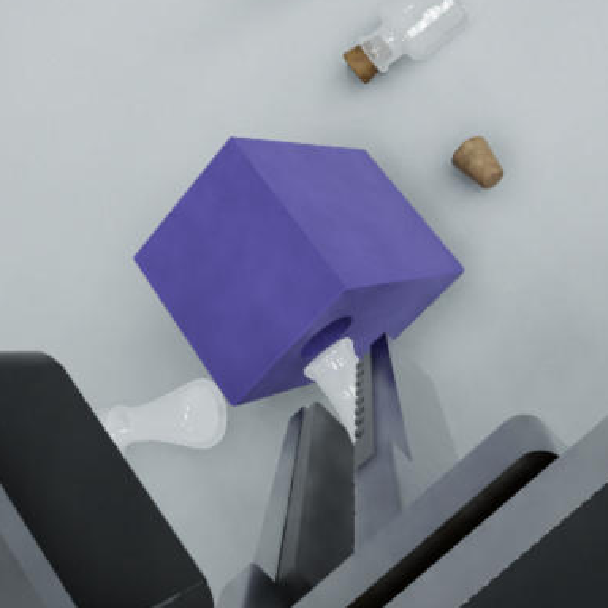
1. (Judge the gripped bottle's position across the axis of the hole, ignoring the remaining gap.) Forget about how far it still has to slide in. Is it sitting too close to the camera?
Yes
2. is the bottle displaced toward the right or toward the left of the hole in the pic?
toward the left
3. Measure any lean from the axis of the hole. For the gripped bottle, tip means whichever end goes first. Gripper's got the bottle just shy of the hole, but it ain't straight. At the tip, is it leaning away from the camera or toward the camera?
Toward
